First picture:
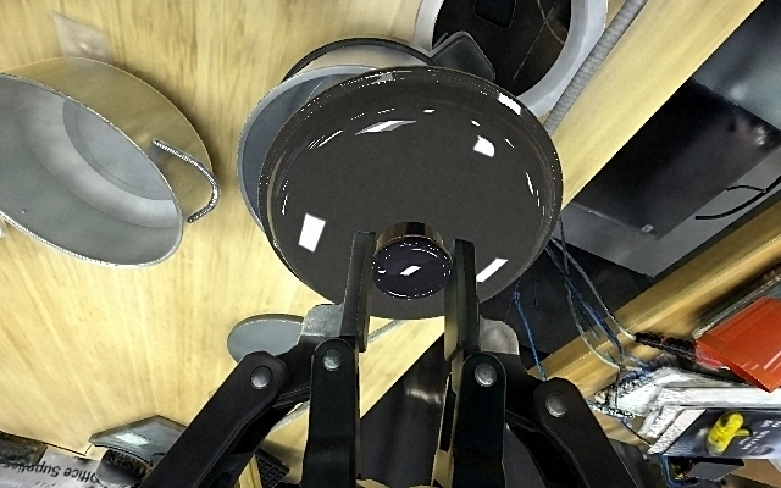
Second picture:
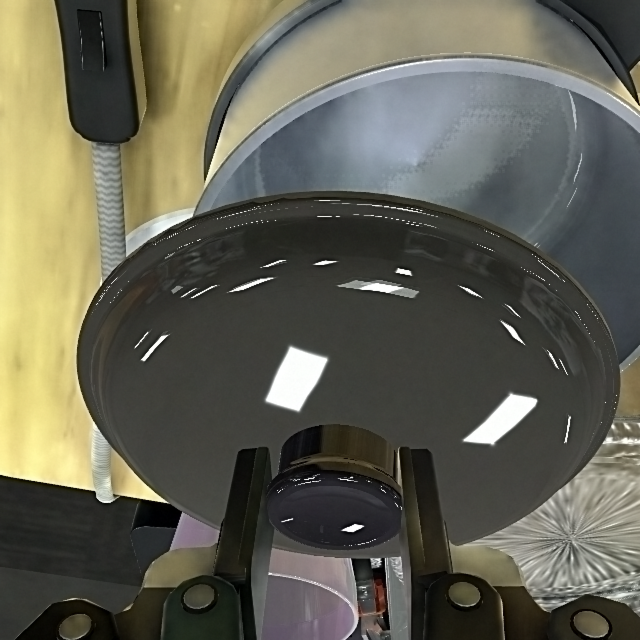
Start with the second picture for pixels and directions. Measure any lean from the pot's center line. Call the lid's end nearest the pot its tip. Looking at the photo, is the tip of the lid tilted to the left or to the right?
To the right.
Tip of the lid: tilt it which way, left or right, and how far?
4° to the left
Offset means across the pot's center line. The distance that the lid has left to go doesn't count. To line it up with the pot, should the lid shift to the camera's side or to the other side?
the camera's side
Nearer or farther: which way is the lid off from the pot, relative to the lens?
Farther
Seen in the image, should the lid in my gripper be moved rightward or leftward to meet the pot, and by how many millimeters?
Rightward, 24.0 mm
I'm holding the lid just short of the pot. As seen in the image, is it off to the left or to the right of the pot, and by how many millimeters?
To the left, 24.0 mm
